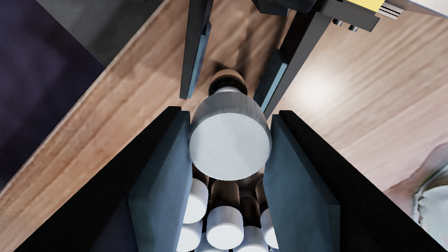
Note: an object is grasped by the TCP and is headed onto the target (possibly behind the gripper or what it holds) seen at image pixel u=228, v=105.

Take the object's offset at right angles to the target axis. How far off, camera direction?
2.1 mm too close to the camera.

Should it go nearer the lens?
No

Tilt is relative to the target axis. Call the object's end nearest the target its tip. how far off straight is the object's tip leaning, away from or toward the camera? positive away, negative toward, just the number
-4°

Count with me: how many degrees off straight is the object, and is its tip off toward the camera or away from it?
4 degrees, toward the camera.

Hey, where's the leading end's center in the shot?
(228,125)

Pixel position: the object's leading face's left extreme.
(192,127)

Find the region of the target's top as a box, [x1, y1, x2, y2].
[212, 89, 244, 120]

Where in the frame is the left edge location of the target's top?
(211,106)

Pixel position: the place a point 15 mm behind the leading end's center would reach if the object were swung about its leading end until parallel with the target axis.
(229,145)

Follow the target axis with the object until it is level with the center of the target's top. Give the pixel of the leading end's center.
(227,101)
